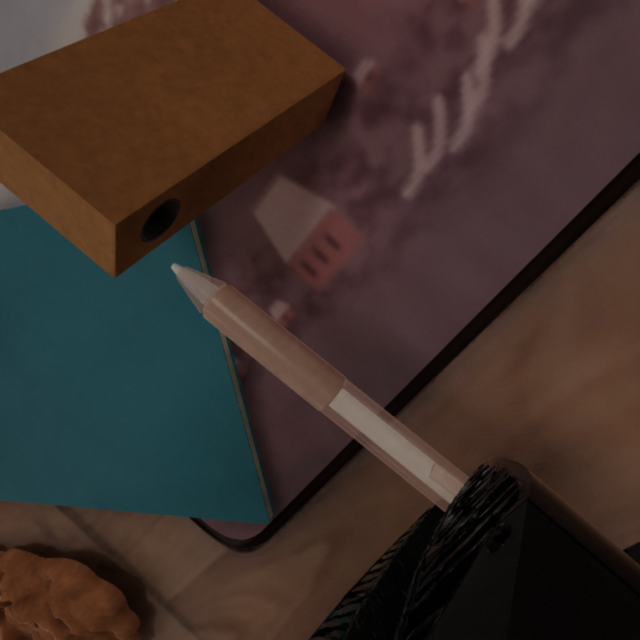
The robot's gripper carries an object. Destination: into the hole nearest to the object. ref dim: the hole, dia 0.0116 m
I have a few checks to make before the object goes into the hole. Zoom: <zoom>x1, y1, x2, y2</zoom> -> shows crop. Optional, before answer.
<zoom>90, 170, 310, 390</zoom>
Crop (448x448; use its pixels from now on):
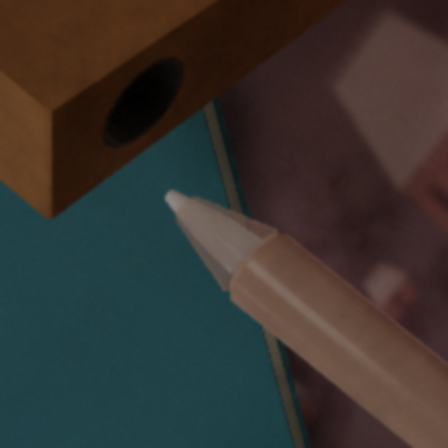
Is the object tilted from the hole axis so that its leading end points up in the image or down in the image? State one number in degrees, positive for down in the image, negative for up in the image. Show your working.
Leading end at [168, 194]
30 mm back along its center line: [359, 348]
If it were straight, that would be at [357, 350]
The difference has a component of 3.8 px up in the image
At about 8.4 px/mm, that's 3.8 / 8.4 = 0.5 mm
Its tail end leans asin(0.5 / 30) = 1° that way, so its leading end points down in the image
Final answer: 1
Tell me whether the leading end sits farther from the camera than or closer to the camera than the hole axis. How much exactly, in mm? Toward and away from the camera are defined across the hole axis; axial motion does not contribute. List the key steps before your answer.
Leading end at [168, 194], hole at [144, 103]
Gap along the axis ≈ 6.7 mm
Pushed straight in, it lands at [127, 159]
Its miss has a component of 24.2 px farther from the camera
Scale that way ≈ 3.4 px/mm
Offset = 24.2 / 3.4 = 7.1 mm
Final answer: 7.1 mm farther
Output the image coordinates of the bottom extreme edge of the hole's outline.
[111, 141]
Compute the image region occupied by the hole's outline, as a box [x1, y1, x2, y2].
[107, 63, 179, 142]
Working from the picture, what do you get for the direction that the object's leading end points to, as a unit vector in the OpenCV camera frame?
[-0.78, -0.62, 0.07]
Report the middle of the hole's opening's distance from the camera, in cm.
13.8 cm
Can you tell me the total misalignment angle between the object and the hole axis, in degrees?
1
